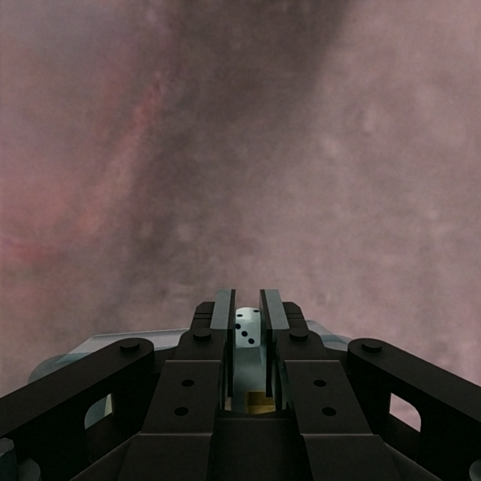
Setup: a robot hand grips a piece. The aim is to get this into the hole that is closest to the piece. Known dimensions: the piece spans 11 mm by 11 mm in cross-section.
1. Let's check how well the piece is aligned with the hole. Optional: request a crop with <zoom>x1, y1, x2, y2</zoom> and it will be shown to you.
<zoom>150, 290, 300, 440</zoom>
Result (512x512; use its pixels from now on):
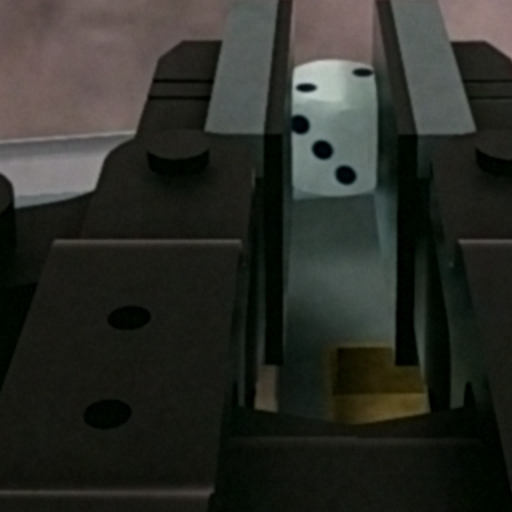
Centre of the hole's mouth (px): [405, 391]
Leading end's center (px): [334, 172]
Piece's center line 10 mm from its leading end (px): [334, 88]
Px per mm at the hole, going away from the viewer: 5.6
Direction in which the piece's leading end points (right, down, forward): [0.00, 0.96, 0.27]
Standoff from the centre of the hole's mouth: 28 mm
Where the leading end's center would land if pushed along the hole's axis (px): [331, 390]
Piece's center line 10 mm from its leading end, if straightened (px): [335, 88]

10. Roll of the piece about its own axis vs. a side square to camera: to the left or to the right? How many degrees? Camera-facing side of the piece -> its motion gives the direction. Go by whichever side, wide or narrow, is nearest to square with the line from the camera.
Left, 13°

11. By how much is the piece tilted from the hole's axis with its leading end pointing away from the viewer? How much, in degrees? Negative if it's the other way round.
0

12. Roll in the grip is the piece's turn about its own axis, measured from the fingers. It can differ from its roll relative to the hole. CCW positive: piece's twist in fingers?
-14°

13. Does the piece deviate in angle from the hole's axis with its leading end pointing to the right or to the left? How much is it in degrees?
Right, 1°

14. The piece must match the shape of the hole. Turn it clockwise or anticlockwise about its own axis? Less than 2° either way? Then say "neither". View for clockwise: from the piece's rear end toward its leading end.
Anticlockwise

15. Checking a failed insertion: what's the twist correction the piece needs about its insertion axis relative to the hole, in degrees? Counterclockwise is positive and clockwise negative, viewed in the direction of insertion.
16°
